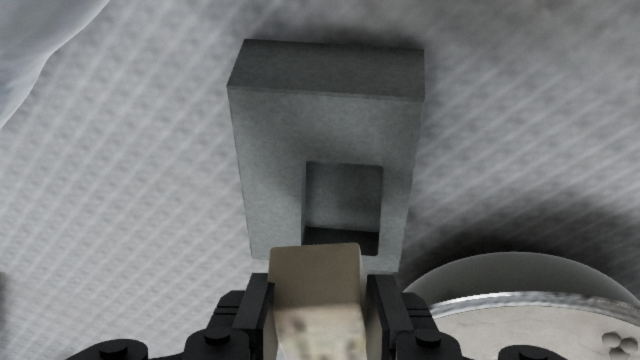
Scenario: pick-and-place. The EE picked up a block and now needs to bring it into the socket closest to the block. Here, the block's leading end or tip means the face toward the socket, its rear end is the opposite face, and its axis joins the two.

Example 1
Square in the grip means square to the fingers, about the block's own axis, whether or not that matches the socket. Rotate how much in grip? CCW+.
-7.8°

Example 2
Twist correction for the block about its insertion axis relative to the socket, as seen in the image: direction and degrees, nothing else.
clockwise 6.6°

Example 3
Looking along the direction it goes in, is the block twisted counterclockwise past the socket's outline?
Yes.

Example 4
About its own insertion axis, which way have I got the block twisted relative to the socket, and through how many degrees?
Counterclockwise, through 6.6 degrees.

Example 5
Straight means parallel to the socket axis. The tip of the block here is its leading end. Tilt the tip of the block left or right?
Right

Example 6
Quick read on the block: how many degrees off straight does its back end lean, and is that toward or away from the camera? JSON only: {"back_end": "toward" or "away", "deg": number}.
{"back_end": "away", "deg": 7.5}

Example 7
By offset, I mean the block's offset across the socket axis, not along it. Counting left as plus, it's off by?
2.5 mm
